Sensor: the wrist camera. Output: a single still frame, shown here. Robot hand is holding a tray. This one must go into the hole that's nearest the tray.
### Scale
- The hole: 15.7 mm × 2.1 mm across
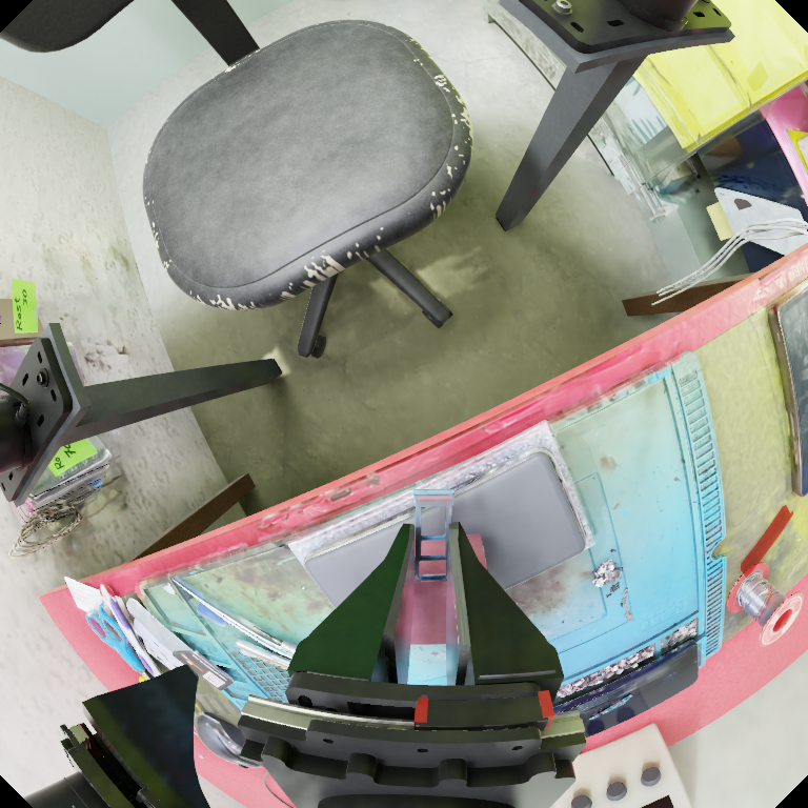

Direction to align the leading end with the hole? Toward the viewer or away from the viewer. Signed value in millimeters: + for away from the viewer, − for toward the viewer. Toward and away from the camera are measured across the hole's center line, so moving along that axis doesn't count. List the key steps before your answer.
Leading end at (431, 579), hole at (436, 575)
Gap along the axis ≈ 2.9 mm
Pushed straight in, it lands at (432, 585)
Its miss has a component of 9.5 px toward the viewer
Scale that way ≈ 1.29 px/mm
Offset = 9.5 / 1.29 = 7.4 mm
Answer: 7.4
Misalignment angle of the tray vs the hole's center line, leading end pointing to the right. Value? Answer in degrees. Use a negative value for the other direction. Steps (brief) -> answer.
Leading end at (431, 579)
30 mm back along its center line: (433, 517)
If it were straight, that would be at (428, 519)
The difference has a component of 4.9 px to the right
At about 2.5 px/mm, that's 4.9 / 2.5 = 2.0 mm
Its tail end leans asin(2.0 / 30) = 4° that way, so its leading end points to the left
Answer: -4
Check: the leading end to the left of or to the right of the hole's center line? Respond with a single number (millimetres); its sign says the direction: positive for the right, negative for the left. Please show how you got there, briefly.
Leading end at (431, 579), hole at (436, 575)
Gap along the axis ≈ 2.9 mm
Pushed straight in, it lands at (432, 585)
Its miss has a component of 4.4 px to the left
Scale that way ≈ 2.27 px/mm
Offset = 4.4 / 2.27 = 1.9 mm
Answer: -1.9
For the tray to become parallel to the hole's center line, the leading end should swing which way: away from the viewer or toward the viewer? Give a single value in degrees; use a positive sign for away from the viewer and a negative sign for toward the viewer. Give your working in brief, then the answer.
Leading end at (431, 579)
30 mm back along its center line: (433, 517)
If it were straight, that would be at (428, 519)
The difference has a component of 1.6 px away from the viewer
At about 1.11 px/mm, that's 1.6 / 1.11 = 1.4 mm
Its tail end leans asin(1.4 / 30) = 3° that way, so its leading end points toward the viewer
Answer: 3
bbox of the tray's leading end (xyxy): [415, 579, 448, 580]
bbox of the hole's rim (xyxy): [418, 573, 453, 577]
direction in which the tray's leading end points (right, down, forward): [0.01, 0.99, 0.11]
